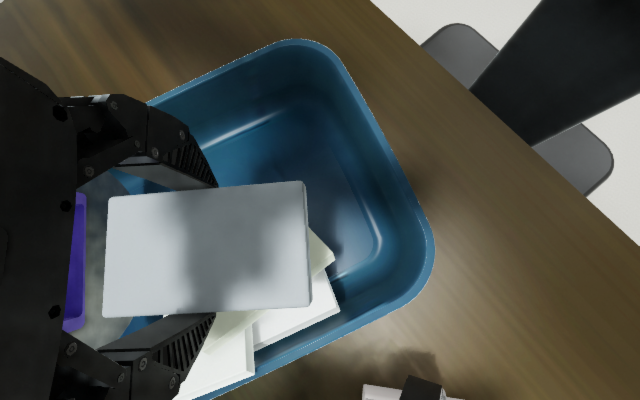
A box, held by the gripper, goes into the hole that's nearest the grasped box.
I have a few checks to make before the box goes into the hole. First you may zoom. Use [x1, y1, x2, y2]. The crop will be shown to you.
[0, 30, 370, 400]
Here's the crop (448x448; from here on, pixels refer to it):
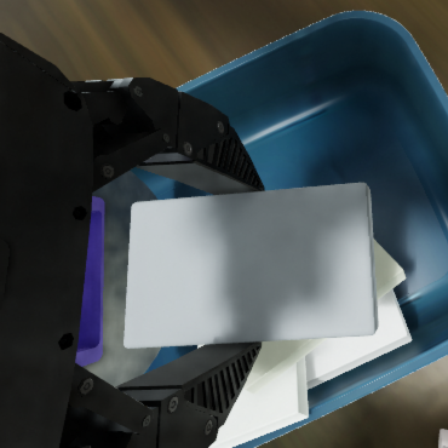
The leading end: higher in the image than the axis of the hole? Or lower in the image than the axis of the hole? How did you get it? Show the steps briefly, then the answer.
Leading end at (137, 272), hole at (86, 277)
Gap along the axis ≈ 32.2 mm
Pushed straight in, it lands at (85, 279)
Its miss has a component of 1.9 px toward the bottom of the picture
Scale that way ≈ 1.75 px/mm
Offset = 1.9 / 1.75 = 1.1 mm
Answer: lower
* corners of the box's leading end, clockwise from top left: (129, 202), (151, 206), (145, 341), (121, 349)
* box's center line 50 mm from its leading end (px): (221, 266)
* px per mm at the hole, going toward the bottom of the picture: 1.7
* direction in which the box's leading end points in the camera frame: [-0.99, 0.08, 0.07]
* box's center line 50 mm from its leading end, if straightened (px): (221, 261)
